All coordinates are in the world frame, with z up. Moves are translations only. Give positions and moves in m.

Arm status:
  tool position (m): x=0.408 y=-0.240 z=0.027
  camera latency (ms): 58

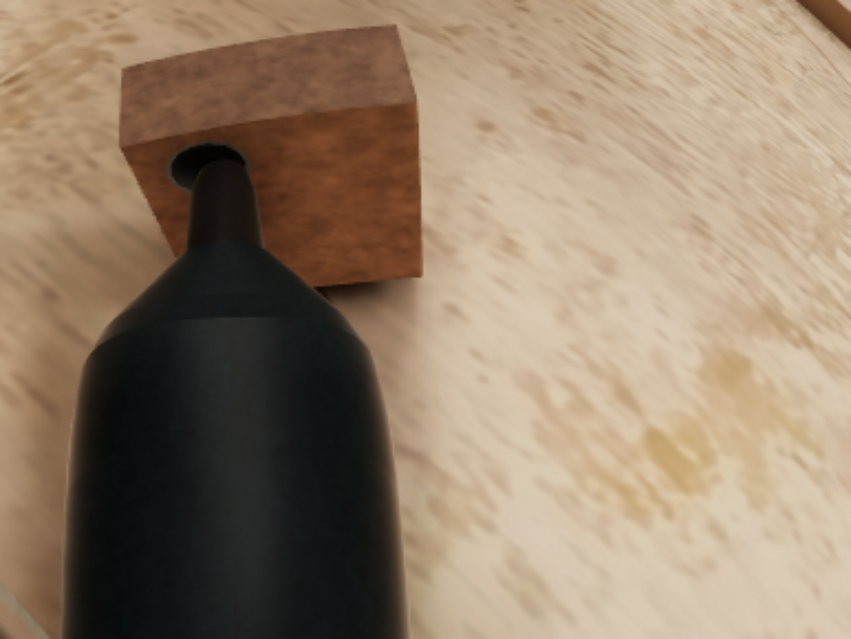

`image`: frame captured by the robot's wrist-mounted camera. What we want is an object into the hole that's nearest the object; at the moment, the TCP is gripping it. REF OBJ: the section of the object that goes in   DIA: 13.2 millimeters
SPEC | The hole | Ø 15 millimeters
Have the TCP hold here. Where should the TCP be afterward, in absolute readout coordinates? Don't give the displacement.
x=0.408 y=-0.240 z=0.027
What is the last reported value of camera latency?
58 ms
